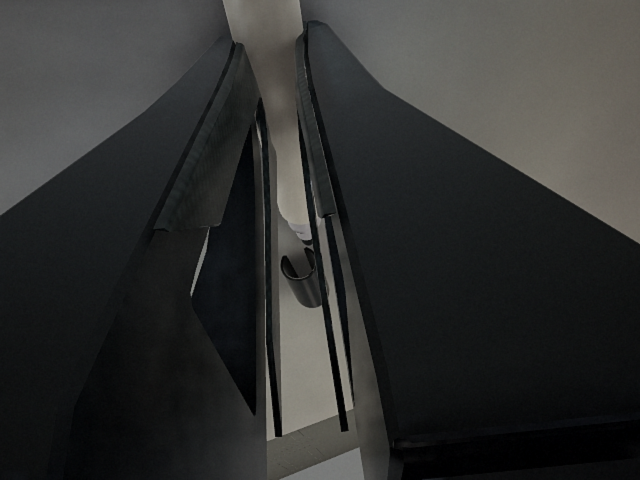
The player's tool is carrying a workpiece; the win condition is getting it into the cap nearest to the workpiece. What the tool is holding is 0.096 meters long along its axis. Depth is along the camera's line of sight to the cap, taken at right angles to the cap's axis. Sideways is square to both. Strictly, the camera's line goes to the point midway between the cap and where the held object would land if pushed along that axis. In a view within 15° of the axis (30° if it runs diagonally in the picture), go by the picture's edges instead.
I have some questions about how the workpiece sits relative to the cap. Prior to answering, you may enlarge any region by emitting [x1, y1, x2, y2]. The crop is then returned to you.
[270, 170, 390, 290]
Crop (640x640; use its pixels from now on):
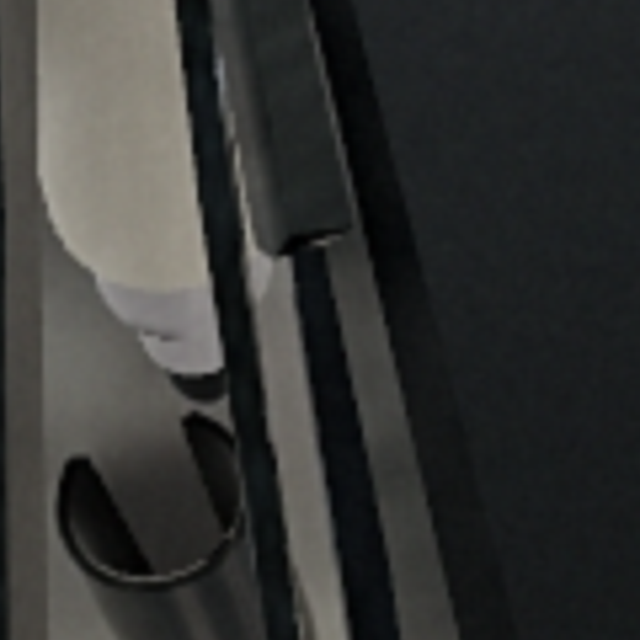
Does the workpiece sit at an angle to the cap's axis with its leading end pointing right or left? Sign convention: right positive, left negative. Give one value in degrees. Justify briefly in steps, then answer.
Leading end at (210, 395)
30 mm back along its center line: (145, 67)
If it were straight, that would be at (76, 70)
The difference has a component of 63.8 px right
At about 24.06 px/mm, that's 63.8 / 24.06 = 2.7 mm
Its rear end leans asin(2.7 / 30) = 5° that way, so its leading end points left
=> -5
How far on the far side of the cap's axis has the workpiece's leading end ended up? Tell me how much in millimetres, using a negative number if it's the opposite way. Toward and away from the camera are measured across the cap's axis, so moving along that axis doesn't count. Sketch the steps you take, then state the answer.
Leading end at (210, 395), cap at (153, 493)
Gap along the axis ≈ 2.9 mm
Pushed straight in, it lands at (220, 421)
Its miss has a component of 39.1 px away from the camera
Scale that way ≈ 17.28 px/mm
Offset = 39.1 / 17.28 = 2.3 mm
=> +2.3
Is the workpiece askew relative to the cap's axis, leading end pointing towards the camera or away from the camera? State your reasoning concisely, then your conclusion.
Leading end at (210, 395)
30 mm back along its center line: (145, 67)
If it were straight, that would be at (76, 70)
The difference has a component of 22.9 px towards the camera
At about 19.69 px/mm, that's 22.9 / 19.69 = 1.2 mm
Its rear end leans asin(1.2 / 30) = 2° that way, so its leading end points away from the camera
=> Away
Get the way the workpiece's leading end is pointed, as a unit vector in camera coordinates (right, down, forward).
[0.07, 0.46, 0.88]
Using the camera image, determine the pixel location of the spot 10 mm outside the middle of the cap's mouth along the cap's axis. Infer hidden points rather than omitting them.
(111, 405)
